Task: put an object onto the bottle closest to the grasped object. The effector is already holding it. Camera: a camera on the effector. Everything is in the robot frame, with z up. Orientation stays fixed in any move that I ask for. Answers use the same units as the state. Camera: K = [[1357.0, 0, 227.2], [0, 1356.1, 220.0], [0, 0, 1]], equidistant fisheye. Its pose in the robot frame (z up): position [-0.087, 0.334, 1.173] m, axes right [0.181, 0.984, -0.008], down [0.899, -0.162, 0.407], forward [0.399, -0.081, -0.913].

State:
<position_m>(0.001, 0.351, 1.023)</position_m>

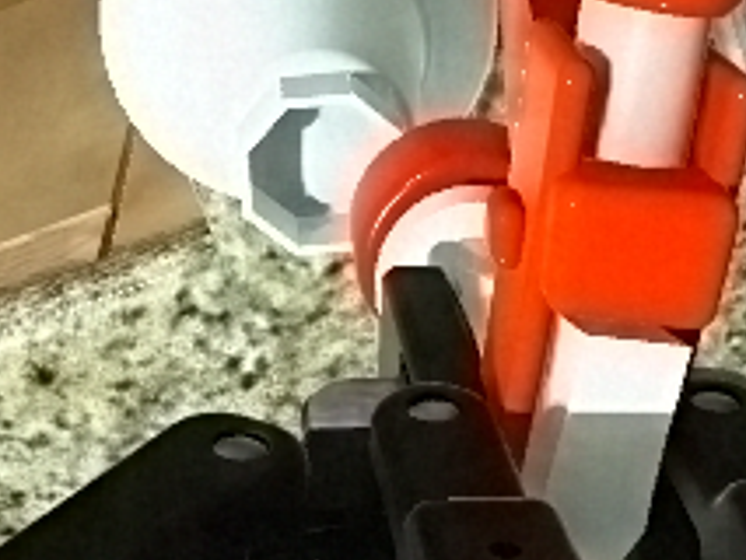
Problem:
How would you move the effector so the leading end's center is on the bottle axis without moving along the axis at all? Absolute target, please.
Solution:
(-0.007, 0.332, 1.023)
